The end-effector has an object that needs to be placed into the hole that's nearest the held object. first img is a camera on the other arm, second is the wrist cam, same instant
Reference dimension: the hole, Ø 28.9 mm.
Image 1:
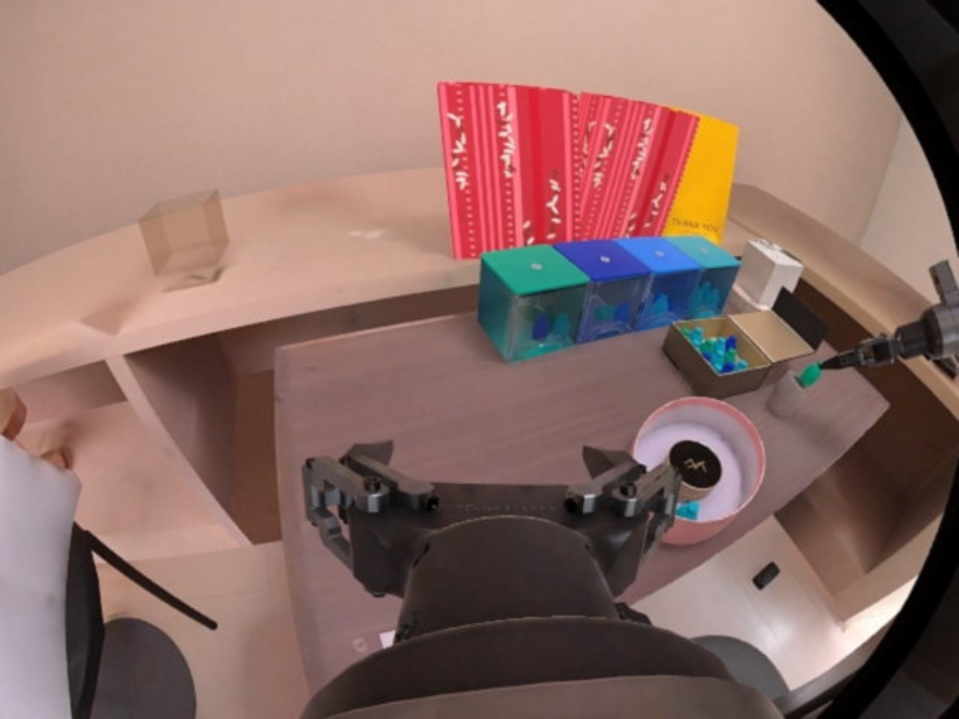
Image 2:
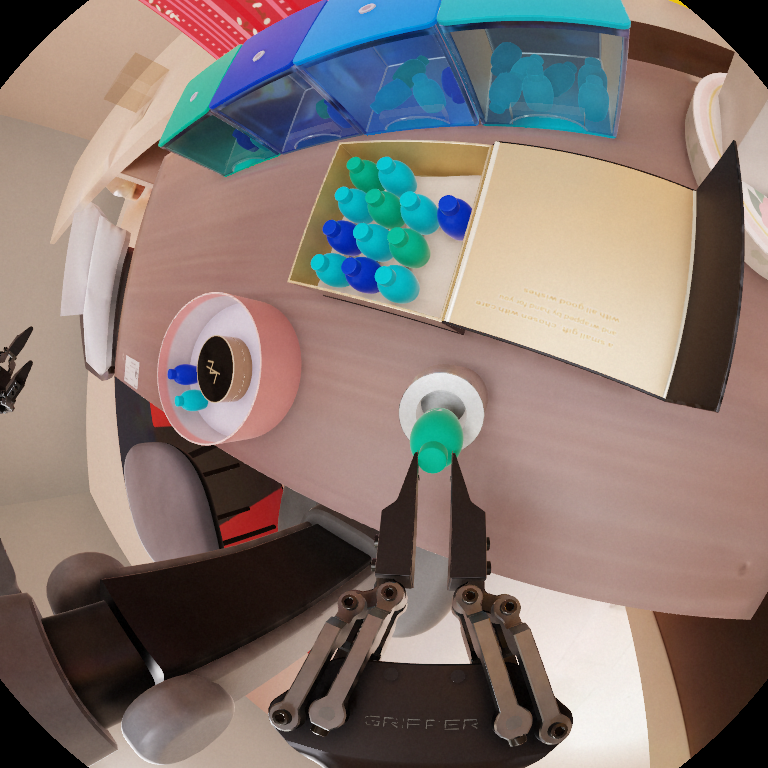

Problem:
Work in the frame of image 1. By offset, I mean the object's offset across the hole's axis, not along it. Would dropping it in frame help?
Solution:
No

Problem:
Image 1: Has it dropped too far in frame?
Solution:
Yes

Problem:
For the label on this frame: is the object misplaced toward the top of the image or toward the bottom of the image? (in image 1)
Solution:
Bottom

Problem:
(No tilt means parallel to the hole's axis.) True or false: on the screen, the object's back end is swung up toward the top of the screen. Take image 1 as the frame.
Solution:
False
